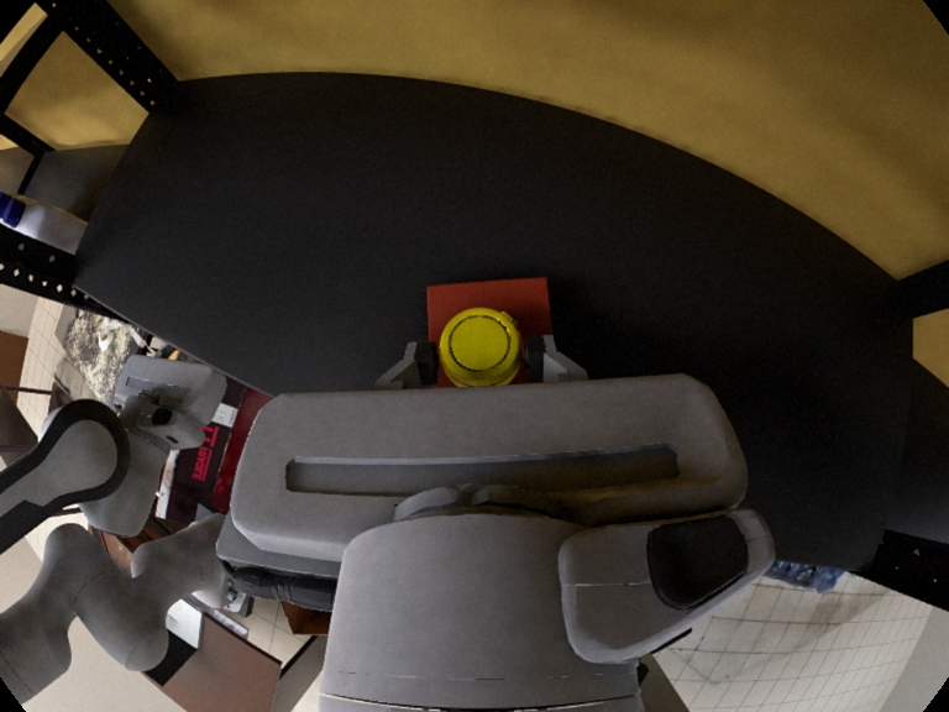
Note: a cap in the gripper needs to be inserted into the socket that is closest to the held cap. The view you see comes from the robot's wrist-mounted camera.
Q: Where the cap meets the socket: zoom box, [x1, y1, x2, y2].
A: [430, 290, 580, 440]
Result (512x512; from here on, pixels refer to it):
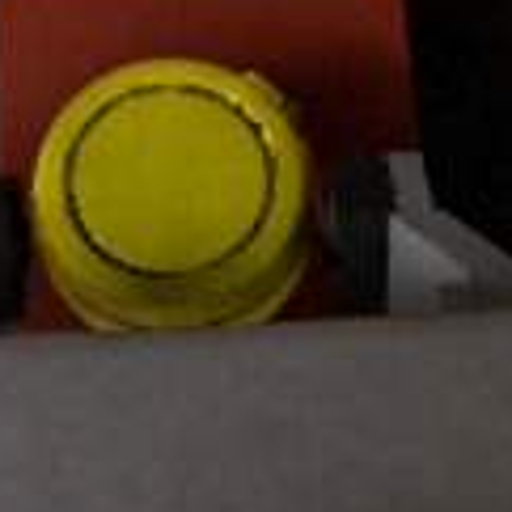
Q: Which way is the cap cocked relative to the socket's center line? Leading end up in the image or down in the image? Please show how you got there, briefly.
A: Leading end at [181, 214]
10 mm back along its center line: [177, 191]
If it were straight, that would be at [178, 204]
The difference has a component of 12.7 px up in the image
At about 6.47 px/mm, that's 12.7 / 6.47 = 2.0 mm
Its upper end leans asin(2.0 / 10) = 12° that way, so its leading end points down in the image
So: down
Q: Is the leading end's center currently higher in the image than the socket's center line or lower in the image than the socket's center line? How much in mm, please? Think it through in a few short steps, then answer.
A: Leading end at [181, 214], socket at [195, 221]
Gap along the axis ≈ 12.0 mm
Pushed straight in, it lands at [183, 225]
Its miss has a component of 3.8 px down in the image
Scale that way ≈ 5.88 px/mm
Offset = 3.8 / 5.88 = 0.6 mm
So: lower, 0.6 mm
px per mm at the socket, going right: 5.9
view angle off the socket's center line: 9°
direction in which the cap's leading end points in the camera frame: [0.07, 0.34, 0.94]
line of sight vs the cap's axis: 20°
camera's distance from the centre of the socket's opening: 22.8 cm
